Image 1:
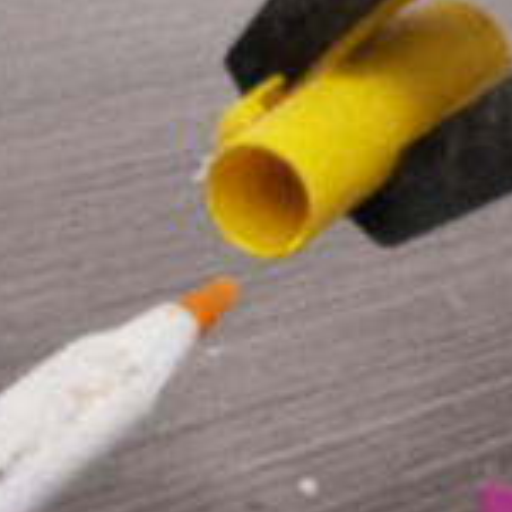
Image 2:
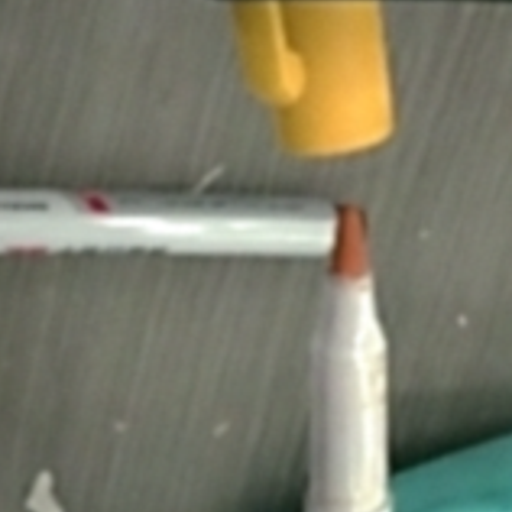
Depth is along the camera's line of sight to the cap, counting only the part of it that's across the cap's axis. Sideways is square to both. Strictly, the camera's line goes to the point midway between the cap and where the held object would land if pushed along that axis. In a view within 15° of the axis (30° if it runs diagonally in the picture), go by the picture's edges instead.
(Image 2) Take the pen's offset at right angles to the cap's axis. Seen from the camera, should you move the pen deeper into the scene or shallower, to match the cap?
Shallower
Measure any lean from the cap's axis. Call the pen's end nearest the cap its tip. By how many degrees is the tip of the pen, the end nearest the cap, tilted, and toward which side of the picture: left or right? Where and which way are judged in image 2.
8° to the right
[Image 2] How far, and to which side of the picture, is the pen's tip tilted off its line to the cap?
8° to the right
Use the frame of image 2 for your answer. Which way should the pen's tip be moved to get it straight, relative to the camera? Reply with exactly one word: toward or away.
away
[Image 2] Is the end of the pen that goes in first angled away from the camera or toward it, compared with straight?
toward
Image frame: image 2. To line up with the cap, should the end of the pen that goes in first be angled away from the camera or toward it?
away
